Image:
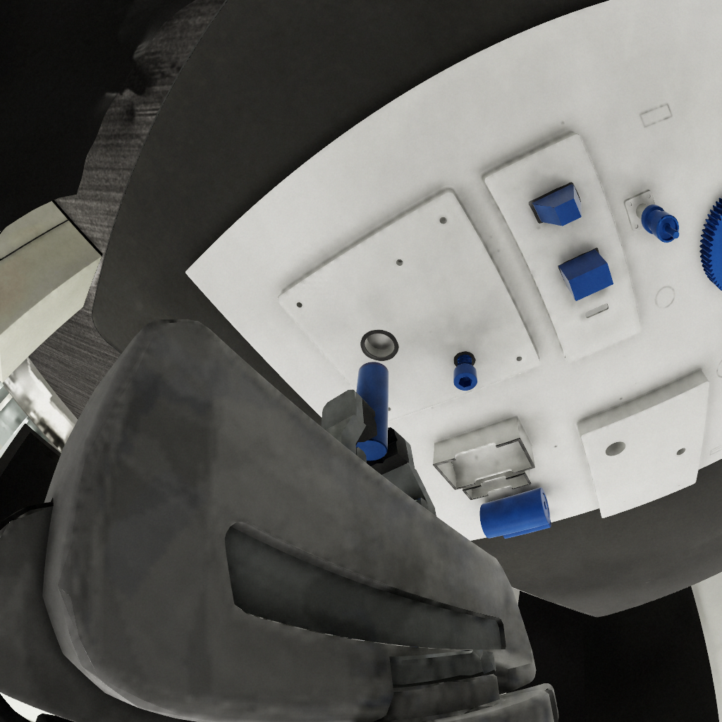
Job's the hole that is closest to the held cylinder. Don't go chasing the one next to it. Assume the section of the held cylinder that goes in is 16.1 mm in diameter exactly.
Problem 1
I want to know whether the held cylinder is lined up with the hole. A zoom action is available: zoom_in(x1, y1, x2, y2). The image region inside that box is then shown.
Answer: zoom_in(290, 300, 470, 480)
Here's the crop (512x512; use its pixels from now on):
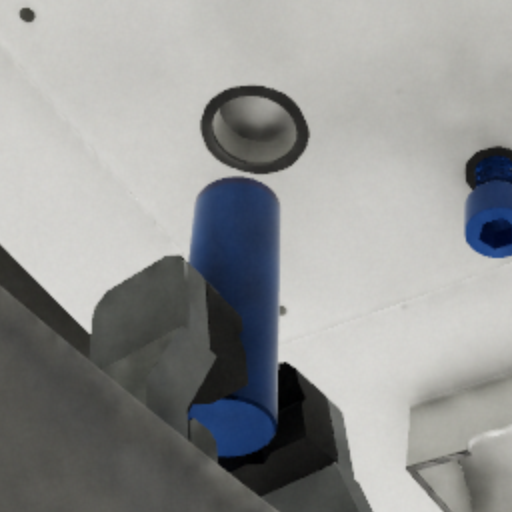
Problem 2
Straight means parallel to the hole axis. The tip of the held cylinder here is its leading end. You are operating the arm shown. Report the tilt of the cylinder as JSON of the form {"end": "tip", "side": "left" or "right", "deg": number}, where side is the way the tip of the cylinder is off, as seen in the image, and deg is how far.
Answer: {"end": "tip", "side": "left", "deg": 7}
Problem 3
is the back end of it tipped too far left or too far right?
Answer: right
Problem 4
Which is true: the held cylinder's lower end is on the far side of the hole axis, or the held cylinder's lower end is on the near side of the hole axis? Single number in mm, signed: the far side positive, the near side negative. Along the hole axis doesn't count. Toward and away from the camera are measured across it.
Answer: +1.8
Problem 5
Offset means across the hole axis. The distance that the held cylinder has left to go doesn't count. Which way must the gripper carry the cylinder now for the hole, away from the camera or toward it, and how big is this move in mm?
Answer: Toward the camera, 1.8 mm.
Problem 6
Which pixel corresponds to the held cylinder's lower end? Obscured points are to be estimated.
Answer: (237, 207)
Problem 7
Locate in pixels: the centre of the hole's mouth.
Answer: (254, 131)
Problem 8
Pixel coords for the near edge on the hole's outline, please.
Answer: (262, 97)
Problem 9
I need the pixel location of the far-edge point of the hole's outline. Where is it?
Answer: (246, 164)
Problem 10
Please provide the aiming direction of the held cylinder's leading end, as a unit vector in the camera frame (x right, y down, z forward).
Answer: [0.06, -0.64, 0.77]
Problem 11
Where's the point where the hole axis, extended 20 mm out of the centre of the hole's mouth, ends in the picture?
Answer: (238, 195)
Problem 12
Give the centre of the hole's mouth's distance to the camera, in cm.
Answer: 20.5 cm
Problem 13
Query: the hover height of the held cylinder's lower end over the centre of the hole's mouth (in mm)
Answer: 21.5
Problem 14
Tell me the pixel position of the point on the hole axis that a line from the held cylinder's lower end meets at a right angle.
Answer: (237, 200)
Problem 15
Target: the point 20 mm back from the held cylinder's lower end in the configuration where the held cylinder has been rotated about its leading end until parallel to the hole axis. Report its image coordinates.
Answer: (219, 283)
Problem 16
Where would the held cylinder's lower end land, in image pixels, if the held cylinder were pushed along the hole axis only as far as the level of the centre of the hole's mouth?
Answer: (254, 138)
